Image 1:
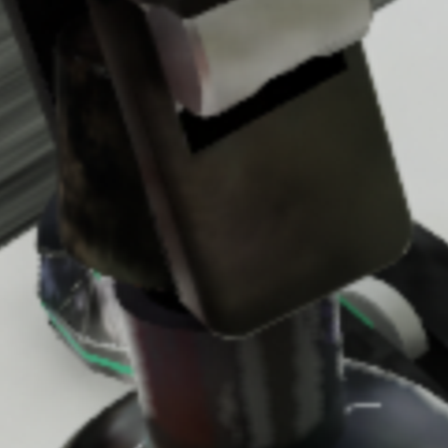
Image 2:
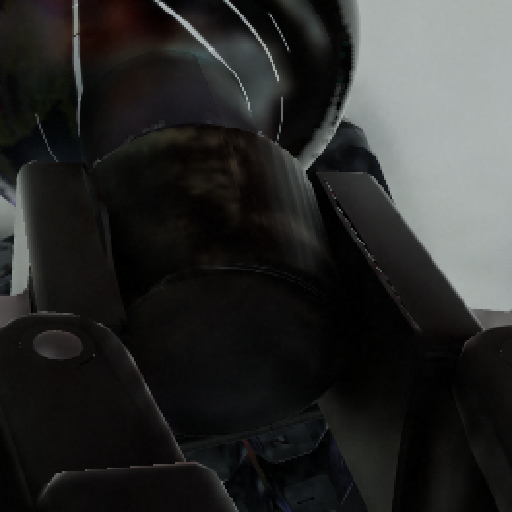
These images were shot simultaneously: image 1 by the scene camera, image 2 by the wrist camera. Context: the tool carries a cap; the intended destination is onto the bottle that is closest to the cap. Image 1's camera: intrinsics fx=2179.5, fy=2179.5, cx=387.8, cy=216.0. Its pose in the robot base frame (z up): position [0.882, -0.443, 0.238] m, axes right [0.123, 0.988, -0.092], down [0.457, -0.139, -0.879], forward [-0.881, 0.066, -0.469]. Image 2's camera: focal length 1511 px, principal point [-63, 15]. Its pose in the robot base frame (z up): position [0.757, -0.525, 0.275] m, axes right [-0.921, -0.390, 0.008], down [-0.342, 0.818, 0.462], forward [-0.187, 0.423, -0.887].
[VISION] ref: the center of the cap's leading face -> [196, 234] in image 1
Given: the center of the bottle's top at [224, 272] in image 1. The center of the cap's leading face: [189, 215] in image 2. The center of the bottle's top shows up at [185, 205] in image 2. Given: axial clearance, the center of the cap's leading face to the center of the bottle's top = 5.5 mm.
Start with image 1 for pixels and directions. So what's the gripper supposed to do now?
Swing the cap's back end 8.3° to the left and 3.4° toward the viewer, pivoting on its leading end. Shift the cap 2.1 mm to the right and 1.5 mm away from the viewer. Then push it straight on.
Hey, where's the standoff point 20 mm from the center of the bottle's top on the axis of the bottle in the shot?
[197, 90]
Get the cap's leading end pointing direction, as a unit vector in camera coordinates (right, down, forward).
[-0.04, 0.92, 0.40]
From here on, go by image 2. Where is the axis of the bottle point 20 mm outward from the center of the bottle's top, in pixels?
[215, 317]
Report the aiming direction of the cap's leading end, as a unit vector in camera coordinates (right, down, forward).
[-0.01, -0.59, 0.80]
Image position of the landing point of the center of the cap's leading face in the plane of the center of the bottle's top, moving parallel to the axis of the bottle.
[182, 186]
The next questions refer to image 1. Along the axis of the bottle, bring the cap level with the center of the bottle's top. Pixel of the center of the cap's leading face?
[204, 282]
